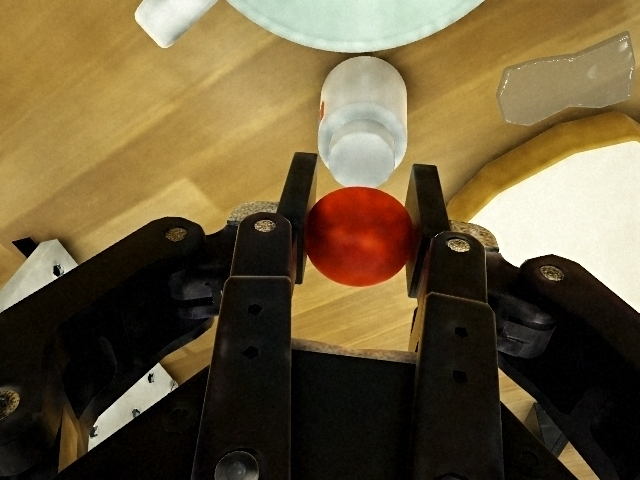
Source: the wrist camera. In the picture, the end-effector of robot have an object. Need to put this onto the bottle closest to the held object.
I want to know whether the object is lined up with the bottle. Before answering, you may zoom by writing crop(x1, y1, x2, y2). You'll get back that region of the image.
crop(270, 140, 480, 350)
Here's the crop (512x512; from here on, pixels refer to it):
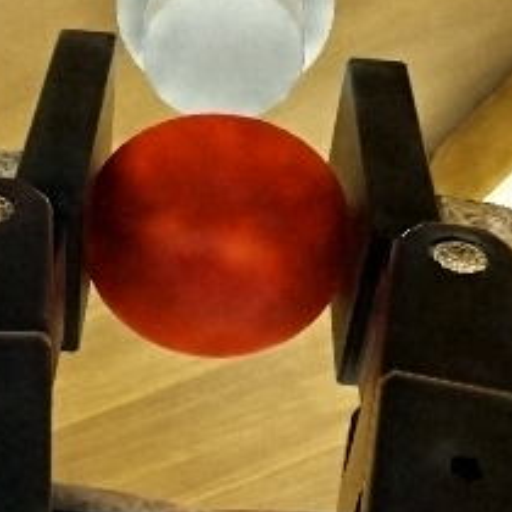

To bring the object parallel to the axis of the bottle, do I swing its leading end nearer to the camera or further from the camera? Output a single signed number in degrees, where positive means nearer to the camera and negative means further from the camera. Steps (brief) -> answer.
If it were straight, the object would be seen about 39° from end-on
It's seen about 37° from end-on
Its rear end leans 39 - 37 = 2° nearer to the camera, so its leading end points further from the camera
Answer: 2

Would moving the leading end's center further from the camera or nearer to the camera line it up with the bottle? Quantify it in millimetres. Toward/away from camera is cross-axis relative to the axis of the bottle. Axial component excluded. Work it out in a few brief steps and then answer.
Leading end at [215, 222], bottle at [222, 56]
Gap along the axis ≈ 31.7 mm
Pushed straight on, it lands at [221, 73]
Its miss has a component of 17.0 px further from the camera
Scale that way ≈ 6.44 px/mm
Offset = 17.0 / 6.44 = 2.6 mm
Answer: nearer, 2.6 mm

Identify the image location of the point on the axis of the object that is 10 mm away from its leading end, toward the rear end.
[212, 278]

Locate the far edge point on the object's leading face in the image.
[212, 321]

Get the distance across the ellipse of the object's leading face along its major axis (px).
263 px

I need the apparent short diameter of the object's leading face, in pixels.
210 px

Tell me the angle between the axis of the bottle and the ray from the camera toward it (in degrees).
31°

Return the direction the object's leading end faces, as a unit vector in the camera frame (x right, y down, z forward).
[0.10, -0.61, 0.79]

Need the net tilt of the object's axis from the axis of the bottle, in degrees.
3°
